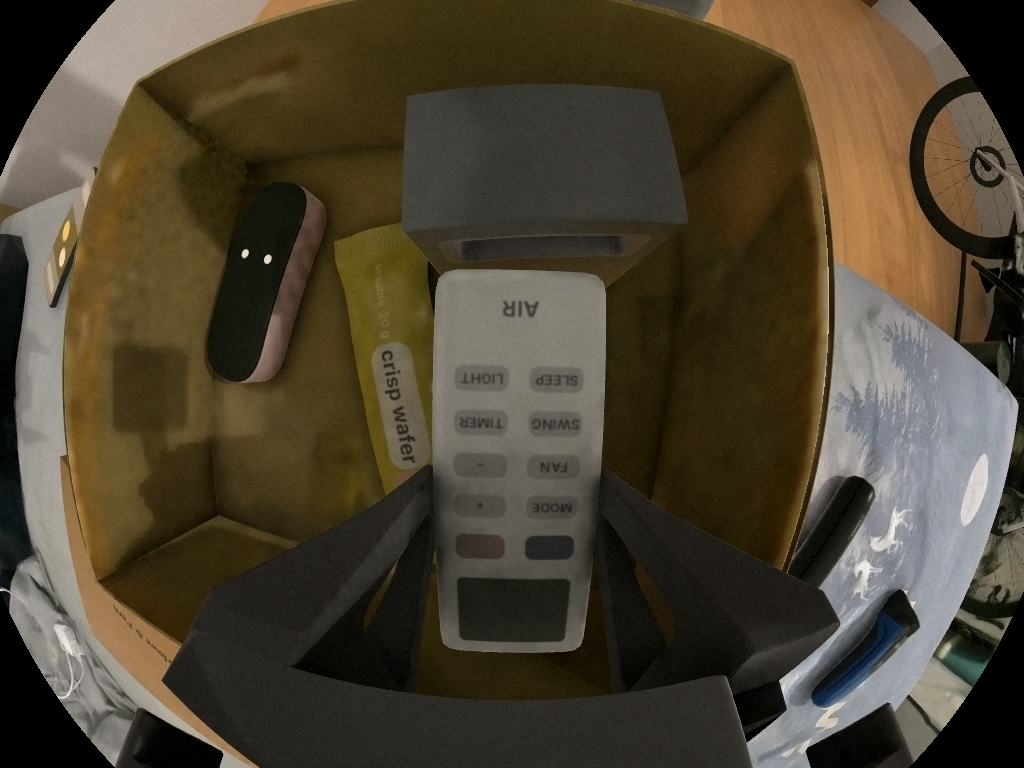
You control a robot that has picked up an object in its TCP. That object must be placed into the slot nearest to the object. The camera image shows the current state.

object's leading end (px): (521, 274)
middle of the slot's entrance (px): (544, 247)
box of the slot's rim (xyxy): [452, 236, 638, 261]
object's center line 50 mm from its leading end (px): (517, 448)
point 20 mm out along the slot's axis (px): (549, 315)
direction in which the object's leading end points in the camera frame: [0.02, -1.00, -0.04]

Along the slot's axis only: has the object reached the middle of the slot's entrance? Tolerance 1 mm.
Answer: no
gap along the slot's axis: 7.6 mm
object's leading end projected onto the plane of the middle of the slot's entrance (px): (519, 250)

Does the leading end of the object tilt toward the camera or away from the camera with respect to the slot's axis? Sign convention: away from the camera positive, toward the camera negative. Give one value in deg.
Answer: 1.4

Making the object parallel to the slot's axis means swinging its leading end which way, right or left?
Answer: left

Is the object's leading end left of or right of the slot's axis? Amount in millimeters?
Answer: left, 7.3 mm

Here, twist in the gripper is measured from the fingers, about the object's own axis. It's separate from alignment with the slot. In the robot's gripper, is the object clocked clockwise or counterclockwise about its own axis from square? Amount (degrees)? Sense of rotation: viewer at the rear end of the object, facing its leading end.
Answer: counterclockwise, 0.6°

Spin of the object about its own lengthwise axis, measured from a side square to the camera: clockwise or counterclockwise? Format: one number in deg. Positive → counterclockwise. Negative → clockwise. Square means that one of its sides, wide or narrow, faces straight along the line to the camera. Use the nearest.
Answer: -1.0
